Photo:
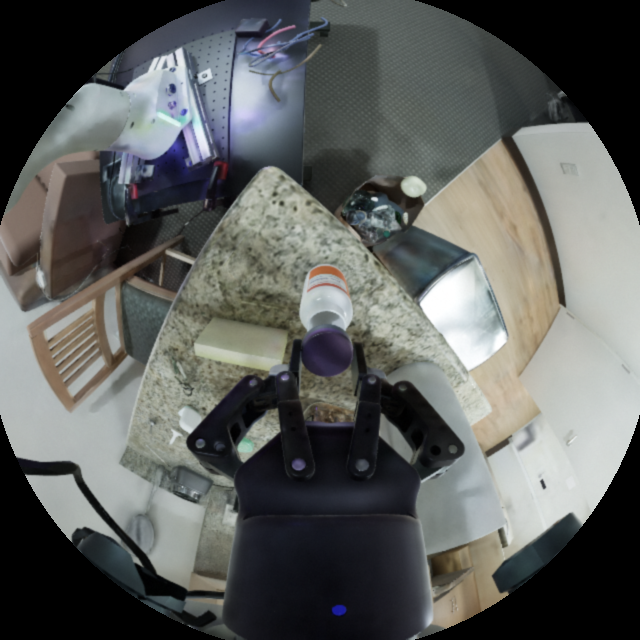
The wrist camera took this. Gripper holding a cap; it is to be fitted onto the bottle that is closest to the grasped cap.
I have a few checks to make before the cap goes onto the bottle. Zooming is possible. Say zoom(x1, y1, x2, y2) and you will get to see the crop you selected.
zoom(270, 280, 370, 380)
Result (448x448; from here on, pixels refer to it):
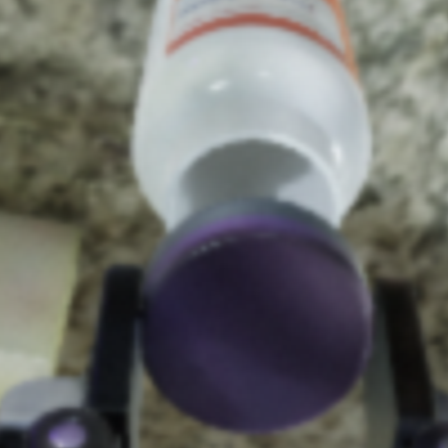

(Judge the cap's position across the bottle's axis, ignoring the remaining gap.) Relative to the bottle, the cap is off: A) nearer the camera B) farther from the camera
B

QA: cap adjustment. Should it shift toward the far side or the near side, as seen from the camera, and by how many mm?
Near side, 4 mm

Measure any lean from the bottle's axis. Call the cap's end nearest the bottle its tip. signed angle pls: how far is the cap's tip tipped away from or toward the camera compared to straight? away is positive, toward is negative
+9°

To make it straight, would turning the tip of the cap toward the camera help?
Yes

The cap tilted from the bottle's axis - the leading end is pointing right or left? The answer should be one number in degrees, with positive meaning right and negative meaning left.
-2

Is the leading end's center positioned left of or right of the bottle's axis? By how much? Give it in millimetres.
0 mm

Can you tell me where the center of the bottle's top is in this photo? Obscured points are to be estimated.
(253, 210)

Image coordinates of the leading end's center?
(253, 300)

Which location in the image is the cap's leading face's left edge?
(140, 304)

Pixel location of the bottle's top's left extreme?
(162, 212)

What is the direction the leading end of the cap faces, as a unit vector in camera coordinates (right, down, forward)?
[-0.01, -0.37, 0.93]

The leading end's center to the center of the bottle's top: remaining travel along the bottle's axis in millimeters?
22 mm

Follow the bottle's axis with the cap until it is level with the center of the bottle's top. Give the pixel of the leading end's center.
(252, 230)

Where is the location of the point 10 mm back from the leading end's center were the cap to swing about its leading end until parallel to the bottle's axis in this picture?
(254, 337)
